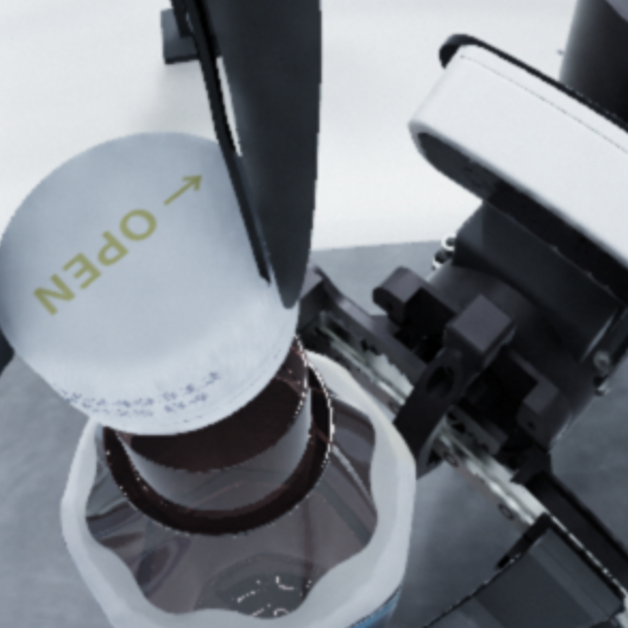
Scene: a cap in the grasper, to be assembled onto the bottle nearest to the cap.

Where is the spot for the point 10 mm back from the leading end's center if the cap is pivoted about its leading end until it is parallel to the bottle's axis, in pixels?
(149, 258)
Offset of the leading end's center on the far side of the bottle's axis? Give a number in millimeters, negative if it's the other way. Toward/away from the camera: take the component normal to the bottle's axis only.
6.1
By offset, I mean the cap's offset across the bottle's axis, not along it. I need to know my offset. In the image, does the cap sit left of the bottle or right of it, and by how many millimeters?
Left of it, 1.8 mm
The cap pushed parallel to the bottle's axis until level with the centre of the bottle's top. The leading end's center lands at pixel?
(175, 337)
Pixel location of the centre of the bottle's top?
(203, 373)
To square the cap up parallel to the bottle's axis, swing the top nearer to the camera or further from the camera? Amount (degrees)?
further, 4 degrees
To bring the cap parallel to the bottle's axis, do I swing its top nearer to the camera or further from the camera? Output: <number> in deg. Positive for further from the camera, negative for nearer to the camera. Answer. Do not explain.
4
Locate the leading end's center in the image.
(167, 312)
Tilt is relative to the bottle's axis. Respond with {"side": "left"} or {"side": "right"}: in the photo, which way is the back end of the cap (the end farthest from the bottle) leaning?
{"side": "left"}
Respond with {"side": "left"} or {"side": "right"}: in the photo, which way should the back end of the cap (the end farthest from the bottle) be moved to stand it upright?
{"side": "right"}
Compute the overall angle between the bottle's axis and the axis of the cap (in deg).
8 degrees
